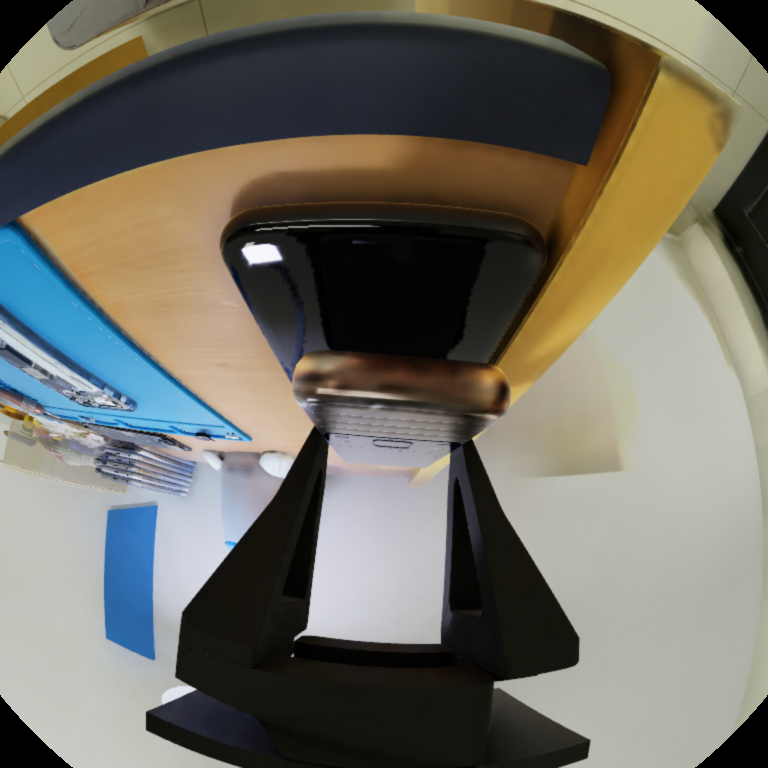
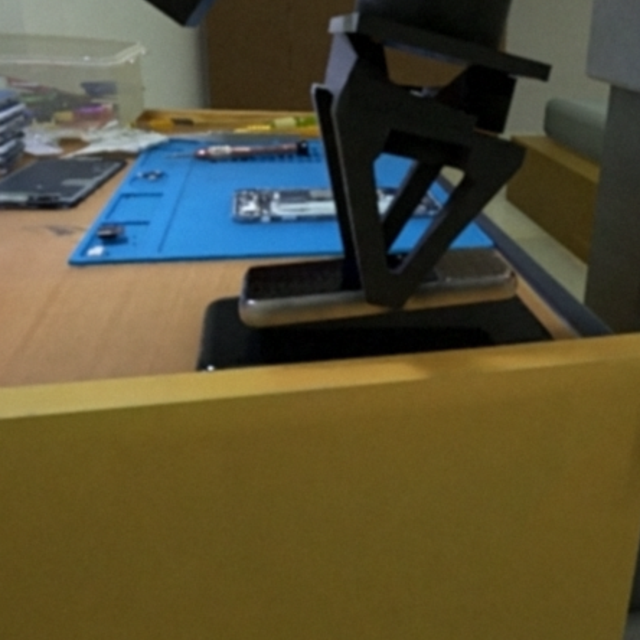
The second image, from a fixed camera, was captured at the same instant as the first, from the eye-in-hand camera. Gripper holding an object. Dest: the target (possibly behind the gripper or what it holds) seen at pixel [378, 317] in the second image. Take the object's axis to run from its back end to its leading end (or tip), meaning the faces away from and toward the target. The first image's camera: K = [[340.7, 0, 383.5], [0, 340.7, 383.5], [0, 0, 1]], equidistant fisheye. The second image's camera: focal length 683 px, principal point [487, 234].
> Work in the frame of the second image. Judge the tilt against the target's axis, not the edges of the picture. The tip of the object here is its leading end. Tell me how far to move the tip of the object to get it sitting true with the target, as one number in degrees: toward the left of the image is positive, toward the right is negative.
4°
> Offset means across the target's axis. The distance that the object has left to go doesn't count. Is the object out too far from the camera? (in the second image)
No
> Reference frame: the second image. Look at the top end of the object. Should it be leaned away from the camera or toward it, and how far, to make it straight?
Toward the camera, 2 degrees
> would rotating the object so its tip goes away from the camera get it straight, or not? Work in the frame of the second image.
yes
